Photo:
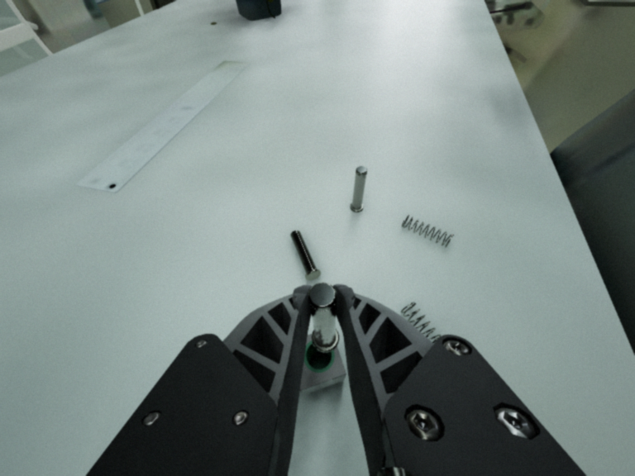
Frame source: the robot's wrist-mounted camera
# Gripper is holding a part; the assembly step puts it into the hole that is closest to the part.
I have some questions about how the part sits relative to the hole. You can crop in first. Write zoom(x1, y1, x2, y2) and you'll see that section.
zoom(260, 290, 370, 400)
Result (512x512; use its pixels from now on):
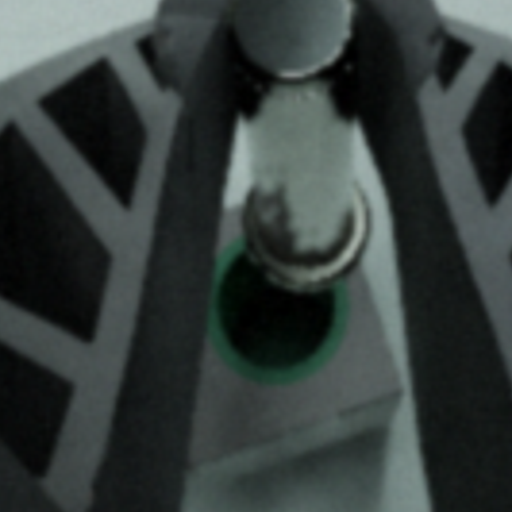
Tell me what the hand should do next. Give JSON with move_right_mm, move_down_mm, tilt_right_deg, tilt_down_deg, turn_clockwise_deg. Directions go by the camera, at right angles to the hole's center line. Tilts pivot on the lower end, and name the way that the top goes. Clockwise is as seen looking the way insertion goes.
{"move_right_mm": -5.1, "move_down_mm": 3.6, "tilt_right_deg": 0, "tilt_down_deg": 4, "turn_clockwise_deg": 0}
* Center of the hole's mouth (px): (275, 302)
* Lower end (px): (306, 224)
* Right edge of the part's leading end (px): (370, 223)
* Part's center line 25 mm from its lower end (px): (301, 154)
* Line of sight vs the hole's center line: 10.1 degrees
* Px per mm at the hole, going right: 6.7
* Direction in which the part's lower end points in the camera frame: [0.05, 0.63, 0.78]
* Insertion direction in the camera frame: [0.04, 0.58, 0.81]
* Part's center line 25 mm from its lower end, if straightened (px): (303, 168)
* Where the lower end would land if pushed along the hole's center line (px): (309, 275)
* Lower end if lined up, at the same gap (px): (267, 254)
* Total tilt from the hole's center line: 3.6 degrees
